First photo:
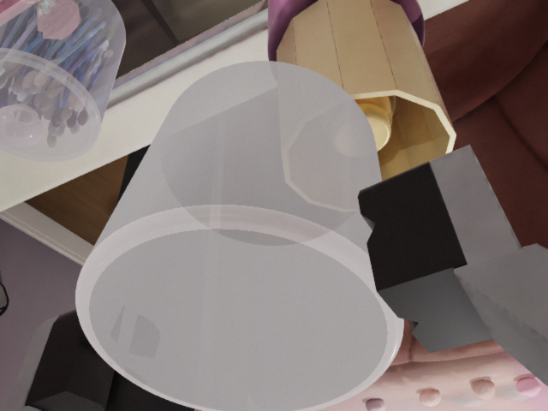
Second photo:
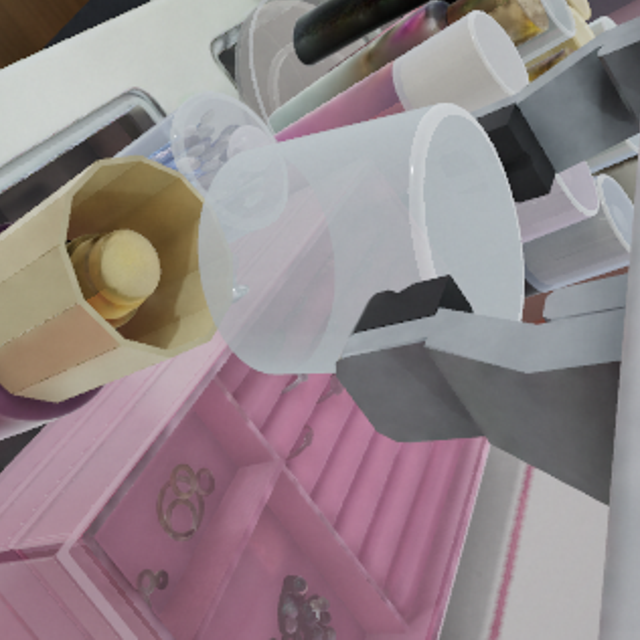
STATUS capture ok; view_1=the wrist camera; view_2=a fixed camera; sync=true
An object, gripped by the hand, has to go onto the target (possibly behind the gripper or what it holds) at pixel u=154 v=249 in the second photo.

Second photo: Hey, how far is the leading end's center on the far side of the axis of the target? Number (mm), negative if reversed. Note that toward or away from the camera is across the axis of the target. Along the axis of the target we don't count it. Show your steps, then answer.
The second photo: leading end at (273, 258), target at (154, 249)
The first photo: leading end at (267, 166), target at (366, 160)
Let g be the gap along the axis, d the offset away from the second photo's camera, and s the offset downward in the second photo
s ≈ 12.9 mm
In the second photo it looks 21.6 mm out along the axis: 0.66 g + 0.75 d - 0.05 s = 21.6
In the first photo it looks -21.7 mm across the axis (right is positive): -1.0 d + 0.06 s = -21.7
Solving: g = 8.2 mm, d = 22.5 mm
Answer: 22.5
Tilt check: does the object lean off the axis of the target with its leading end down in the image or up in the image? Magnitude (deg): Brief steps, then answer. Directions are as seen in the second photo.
Leading end at (273, 258)
30 mm back along its center line: (397, 242)
If it were straight, that would be at (380, 207)
The difference has a component of 38.9 px down in the image
At about 5.23 px/mm, that's 38.9 / 5.23 = 7.4 mm
Its back end leans asin(7.4 / 30) = 14° that way, so its leading end points up in the image
Answer: Up, 14°
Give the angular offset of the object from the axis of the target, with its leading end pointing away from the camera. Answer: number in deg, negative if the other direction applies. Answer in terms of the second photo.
-2
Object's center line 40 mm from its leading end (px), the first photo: (246, 306)
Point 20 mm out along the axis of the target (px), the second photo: (217, 214)
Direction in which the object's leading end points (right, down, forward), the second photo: [-0.78, 0.19, 0.60]
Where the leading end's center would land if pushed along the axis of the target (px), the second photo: (248, 269)
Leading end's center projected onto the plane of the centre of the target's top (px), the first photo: (266, 141)
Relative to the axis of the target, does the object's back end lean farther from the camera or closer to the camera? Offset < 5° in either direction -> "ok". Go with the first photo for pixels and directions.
Closer
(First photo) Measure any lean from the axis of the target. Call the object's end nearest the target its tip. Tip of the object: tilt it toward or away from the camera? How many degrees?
Toward, 14°
